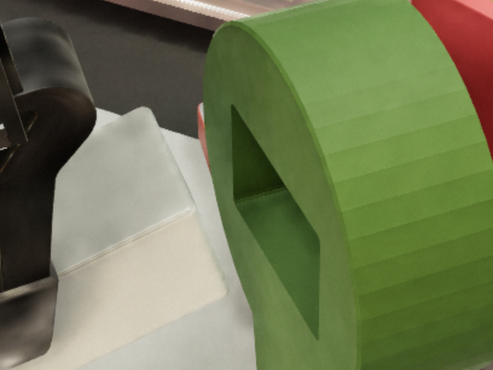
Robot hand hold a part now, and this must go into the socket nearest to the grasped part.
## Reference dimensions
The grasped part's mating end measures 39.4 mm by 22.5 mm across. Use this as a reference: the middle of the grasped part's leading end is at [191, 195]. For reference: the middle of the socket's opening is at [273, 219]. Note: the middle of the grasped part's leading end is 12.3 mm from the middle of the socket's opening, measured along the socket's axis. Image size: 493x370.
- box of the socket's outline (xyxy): [230, 100, 320, 344]
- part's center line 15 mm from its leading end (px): [120, 228]
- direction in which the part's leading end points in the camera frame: [0.90, -0.43, 0.09]
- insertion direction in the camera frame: [0.91, -0.24, 0.34]
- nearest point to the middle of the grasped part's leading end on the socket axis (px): [213, 237]
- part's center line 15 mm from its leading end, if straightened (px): [117, 215]
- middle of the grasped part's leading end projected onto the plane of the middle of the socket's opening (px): [250, 178]

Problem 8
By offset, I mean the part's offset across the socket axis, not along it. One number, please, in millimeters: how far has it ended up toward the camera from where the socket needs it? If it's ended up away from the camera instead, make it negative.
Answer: -8 mm

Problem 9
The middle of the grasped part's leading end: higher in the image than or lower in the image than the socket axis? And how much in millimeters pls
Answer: 9 mm higher

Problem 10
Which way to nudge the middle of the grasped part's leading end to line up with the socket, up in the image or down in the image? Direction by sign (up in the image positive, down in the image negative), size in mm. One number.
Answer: -9

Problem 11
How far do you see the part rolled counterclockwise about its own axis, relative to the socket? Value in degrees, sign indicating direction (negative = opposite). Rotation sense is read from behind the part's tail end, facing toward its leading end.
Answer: 7

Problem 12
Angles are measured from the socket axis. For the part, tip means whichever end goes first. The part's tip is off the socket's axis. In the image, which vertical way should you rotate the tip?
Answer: Down

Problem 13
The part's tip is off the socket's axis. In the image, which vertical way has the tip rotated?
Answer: Up

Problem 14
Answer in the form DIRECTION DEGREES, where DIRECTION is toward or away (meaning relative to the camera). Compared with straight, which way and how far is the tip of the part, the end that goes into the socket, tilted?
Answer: toward 15

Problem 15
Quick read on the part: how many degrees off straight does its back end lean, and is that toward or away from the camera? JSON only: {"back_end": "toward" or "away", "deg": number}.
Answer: {"back_end": "away", "deg": 15}
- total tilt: 18°
